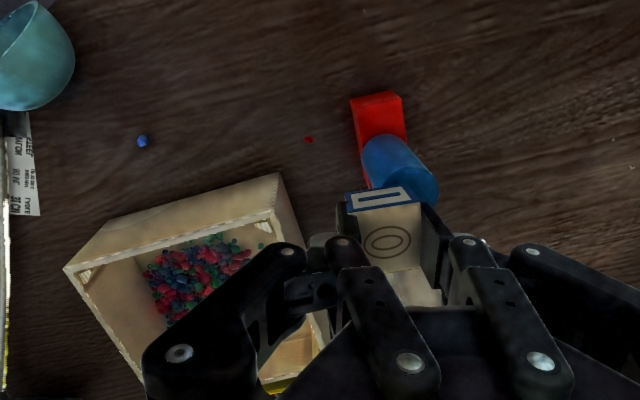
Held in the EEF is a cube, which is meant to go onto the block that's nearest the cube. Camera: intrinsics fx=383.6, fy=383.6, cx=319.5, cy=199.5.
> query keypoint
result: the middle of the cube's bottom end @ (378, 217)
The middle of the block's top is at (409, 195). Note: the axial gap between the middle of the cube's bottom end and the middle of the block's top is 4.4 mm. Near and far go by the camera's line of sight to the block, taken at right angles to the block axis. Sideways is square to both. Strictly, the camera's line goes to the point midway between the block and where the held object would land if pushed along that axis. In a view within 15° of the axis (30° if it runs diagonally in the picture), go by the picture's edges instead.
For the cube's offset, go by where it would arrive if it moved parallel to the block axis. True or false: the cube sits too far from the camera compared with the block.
True
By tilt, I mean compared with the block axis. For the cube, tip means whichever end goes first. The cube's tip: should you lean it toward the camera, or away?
toward
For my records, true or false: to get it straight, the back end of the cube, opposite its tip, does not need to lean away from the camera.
False
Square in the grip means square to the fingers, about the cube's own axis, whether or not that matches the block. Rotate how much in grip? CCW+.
-8.7°
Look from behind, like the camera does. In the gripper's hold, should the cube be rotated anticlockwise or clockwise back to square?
It should be rotated clockwise by 8.7 degrees.
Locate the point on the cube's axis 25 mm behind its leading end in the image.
(387, 238)
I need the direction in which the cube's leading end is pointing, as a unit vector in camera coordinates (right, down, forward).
[-0.02, -0.30, 0.95]
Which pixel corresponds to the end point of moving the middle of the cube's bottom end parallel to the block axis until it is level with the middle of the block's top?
(376, 213)
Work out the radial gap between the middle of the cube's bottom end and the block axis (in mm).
18.1 mm
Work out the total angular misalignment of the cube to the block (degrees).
7.6 degrees
